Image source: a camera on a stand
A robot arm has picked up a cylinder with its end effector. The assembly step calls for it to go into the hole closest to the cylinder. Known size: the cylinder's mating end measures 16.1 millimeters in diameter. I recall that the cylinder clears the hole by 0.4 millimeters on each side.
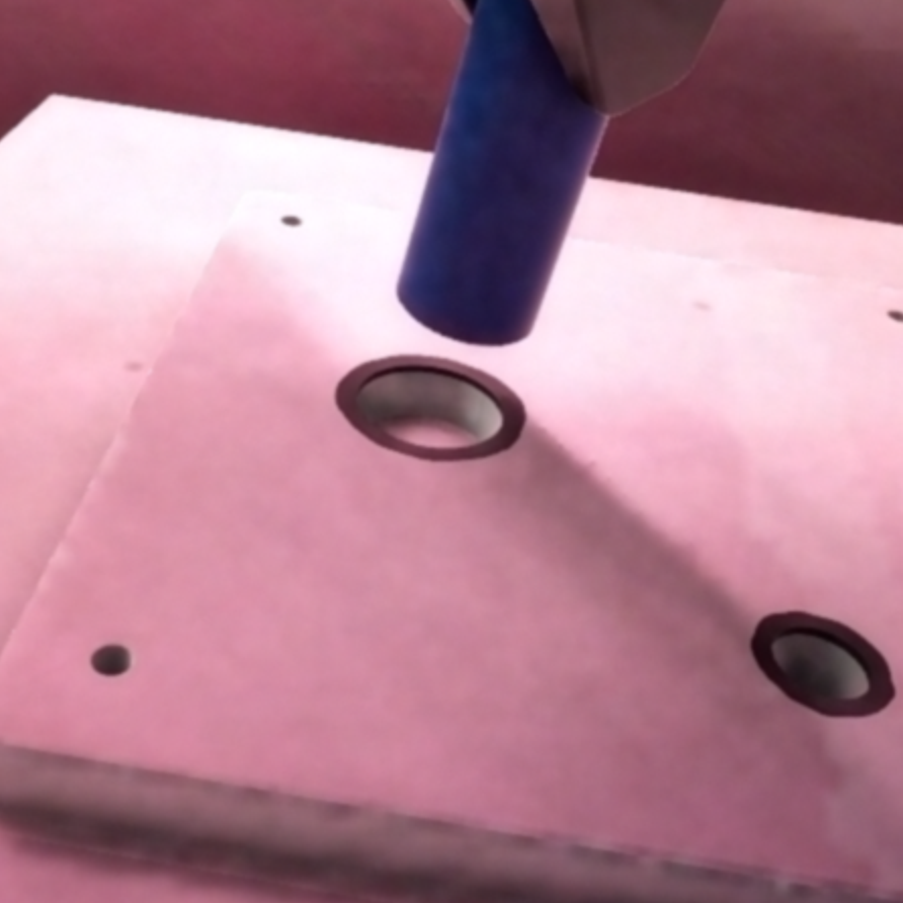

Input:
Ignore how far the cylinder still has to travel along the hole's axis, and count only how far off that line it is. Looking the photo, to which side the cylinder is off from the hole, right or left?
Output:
Right
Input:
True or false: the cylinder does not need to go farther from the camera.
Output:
True
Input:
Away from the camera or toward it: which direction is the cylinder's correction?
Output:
Toward the camera.
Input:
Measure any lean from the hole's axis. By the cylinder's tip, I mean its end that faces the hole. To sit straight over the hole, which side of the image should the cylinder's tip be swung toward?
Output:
Right
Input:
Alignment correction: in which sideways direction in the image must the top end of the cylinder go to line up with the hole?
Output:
Left
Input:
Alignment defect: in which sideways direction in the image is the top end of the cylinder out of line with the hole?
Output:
Right
